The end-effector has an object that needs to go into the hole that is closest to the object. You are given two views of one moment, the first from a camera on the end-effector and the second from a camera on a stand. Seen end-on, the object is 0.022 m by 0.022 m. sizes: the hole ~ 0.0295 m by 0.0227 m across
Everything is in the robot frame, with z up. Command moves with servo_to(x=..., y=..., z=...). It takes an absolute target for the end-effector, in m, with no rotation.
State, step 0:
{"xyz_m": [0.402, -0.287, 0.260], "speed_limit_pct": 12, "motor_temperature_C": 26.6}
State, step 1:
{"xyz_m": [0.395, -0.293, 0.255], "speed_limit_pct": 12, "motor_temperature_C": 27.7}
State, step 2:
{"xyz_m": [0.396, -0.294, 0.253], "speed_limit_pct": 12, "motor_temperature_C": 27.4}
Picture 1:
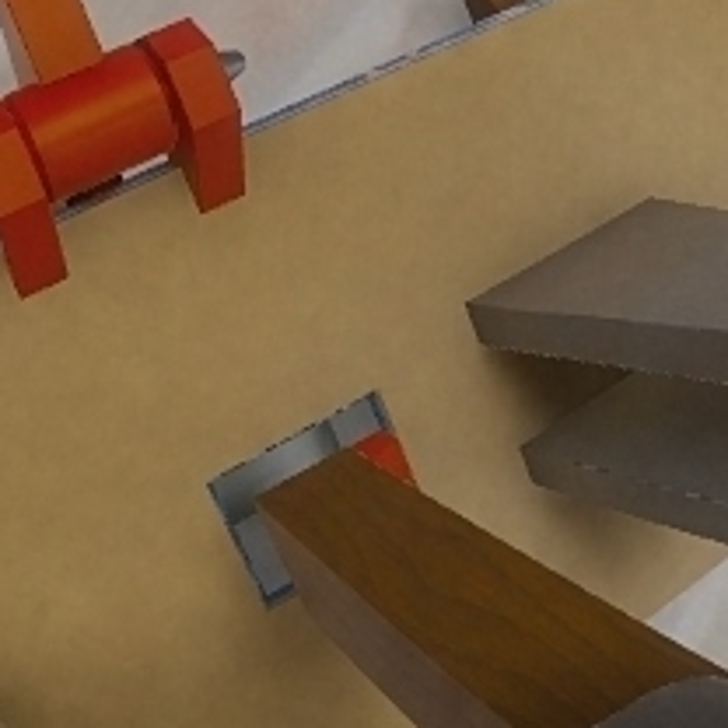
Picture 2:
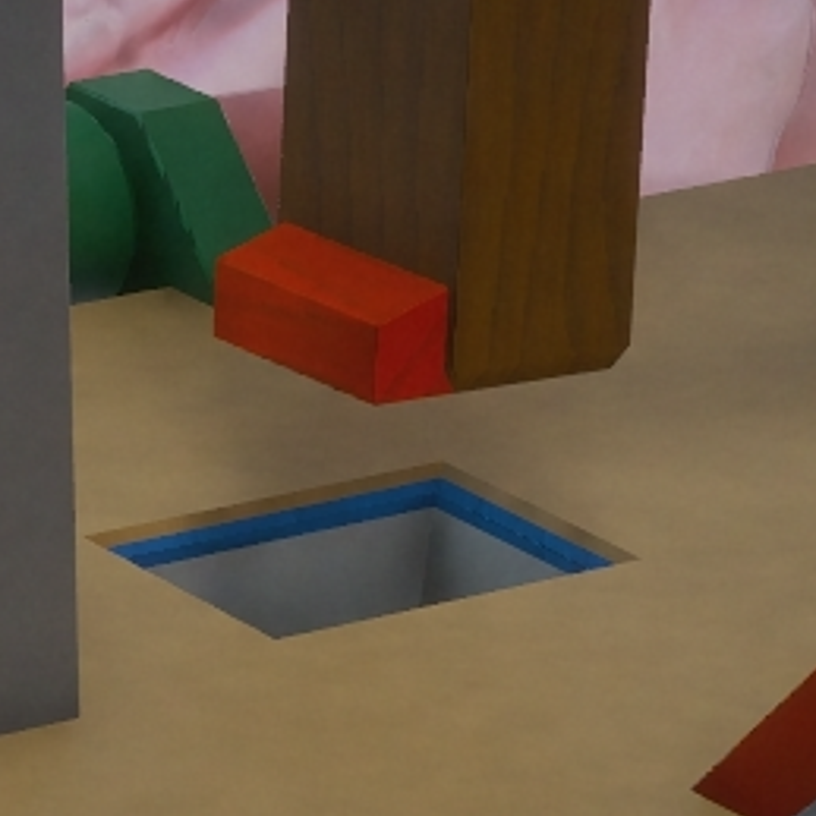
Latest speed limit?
12%

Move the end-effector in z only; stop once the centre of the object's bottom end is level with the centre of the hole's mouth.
servo_to(x=0.396, y=-0.294, z=0.238)

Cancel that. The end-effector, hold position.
servo_to(x=0.396, y=-0.294, z=0.253)
